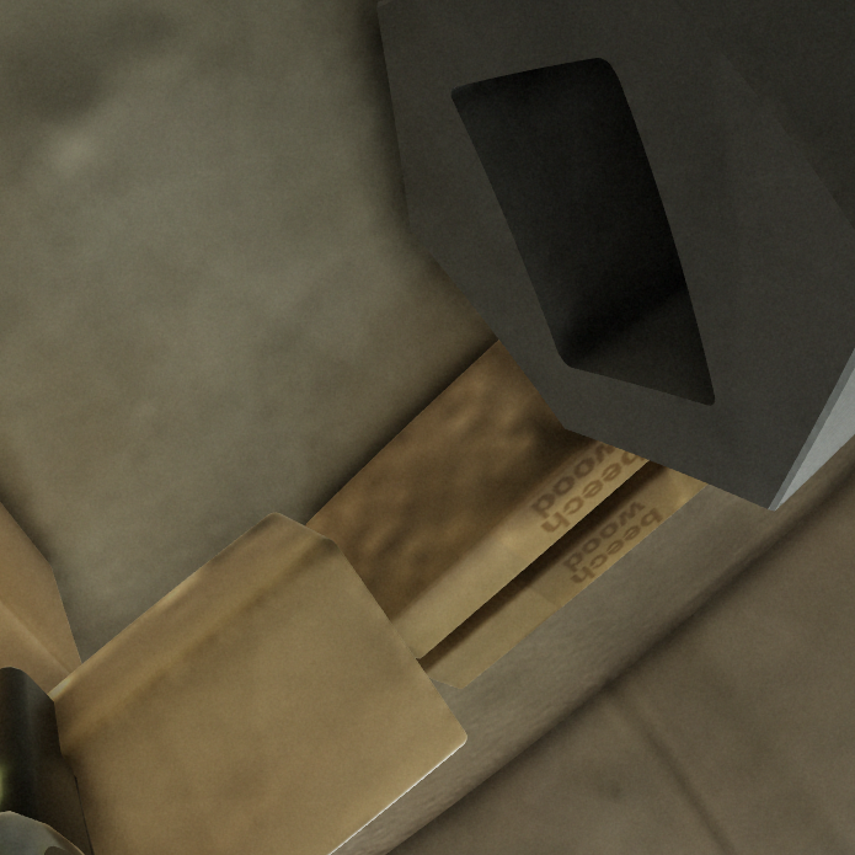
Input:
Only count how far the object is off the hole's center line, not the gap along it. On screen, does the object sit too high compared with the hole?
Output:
No

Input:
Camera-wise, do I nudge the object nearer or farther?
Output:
nearer

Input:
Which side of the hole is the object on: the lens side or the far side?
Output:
the far side

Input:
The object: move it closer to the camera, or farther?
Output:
Closer

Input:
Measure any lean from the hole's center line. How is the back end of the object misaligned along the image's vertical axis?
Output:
Tilted down

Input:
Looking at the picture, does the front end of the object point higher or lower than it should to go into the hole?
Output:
higher

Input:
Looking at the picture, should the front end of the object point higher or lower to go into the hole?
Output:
lower
